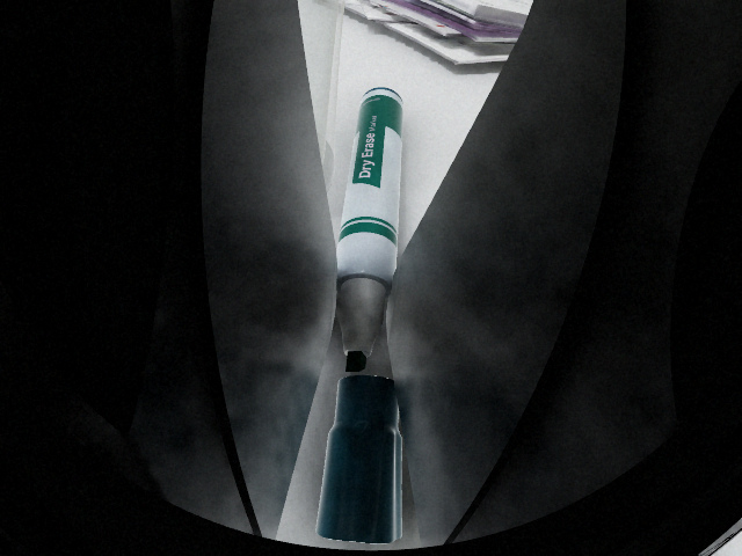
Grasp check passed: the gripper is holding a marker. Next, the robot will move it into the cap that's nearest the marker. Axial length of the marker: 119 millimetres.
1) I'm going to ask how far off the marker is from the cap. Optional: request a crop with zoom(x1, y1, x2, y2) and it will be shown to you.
zoom(280, 290, 430, 440)
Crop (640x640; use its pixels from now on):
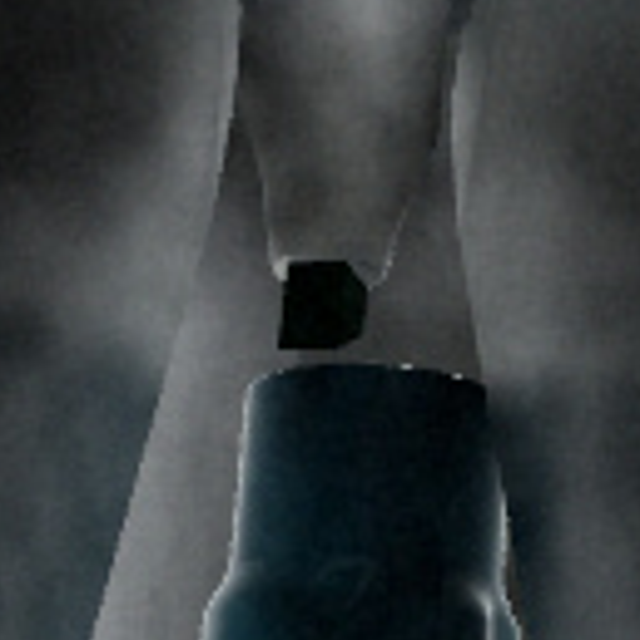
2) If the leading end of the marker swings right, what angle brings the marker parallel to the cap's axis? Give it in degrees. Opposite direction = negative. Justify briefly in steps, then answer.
Leading end at (315, 357)
10 mm back along its center line: (331, 191)
If it were straight, that would be at (329, 191)
The difference has a component of 2.3 px right
At about 17.57 px/mm, that's 2.3 / 17.57 = 0.1 mm
Its rear end leans asin(0.1 / 10) = 1° that way, so its leading end points left
Final answer: 1
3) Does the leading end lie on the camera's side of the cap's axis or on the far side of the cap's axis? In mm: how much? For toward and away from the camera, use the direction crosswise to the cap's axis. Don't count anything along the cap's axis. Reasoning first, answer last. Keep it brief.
Leading end at (315, 357), cap at (377, 399)
Gap along the axis ≈ 2.2 mm
Pushed straight in, it lands at (312, 395)
Its miss has a component of 1.4 px away from the camera
Scale that way ≈ 4.81 px/mm
Offset = 1.4 / 4.81 = 0.3 mm
Final answer: far side, 0.3 mm
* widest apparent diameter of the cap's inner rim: 232 px
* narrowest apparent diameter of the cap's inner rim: 60 px
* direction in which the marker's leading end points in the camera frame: [-0.07, 0.84, -0.54]
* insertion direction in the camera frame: [-0.06, 0.84, -0.54]
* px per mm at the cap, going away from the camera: 4.8
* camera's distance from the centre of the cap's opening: 8.1 cm
